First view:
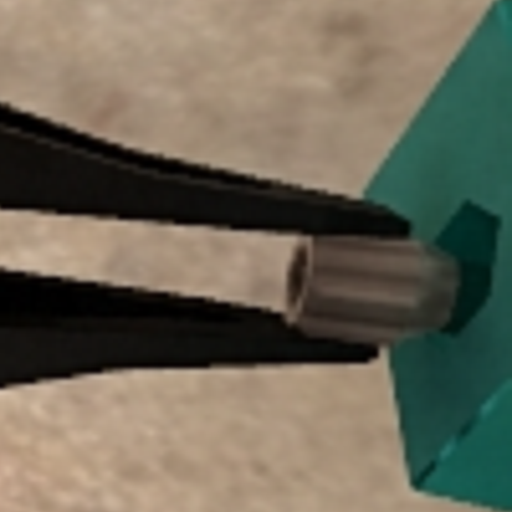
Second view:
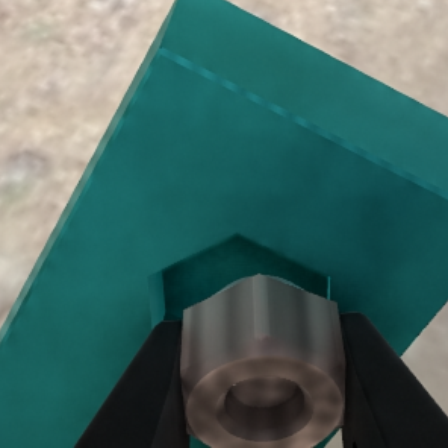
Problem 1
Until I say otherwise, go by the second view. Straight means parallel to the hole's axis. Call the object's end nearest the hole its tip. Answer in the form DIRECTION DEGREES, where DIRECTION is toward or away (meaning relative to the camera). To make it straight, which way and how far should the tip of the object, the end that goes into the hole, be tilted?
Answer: away 4

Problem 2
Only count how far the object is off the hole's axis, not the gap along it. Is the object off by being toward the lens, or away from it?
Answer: Toward the lens, 2.3 mm.

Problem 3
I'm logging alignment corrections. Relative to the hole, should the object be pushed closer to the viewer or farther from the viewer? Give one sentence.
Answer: It should be pushed farther from the viewer.

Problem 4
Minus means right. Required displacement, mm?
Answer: 2.7 mm

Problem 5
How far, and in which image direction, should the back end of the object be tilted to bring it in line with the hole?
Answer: 6° to the left

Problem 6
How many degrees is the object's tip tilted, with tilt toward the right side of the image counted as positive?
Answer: -6°

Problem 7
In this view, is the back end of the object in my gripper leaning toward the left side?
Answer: No
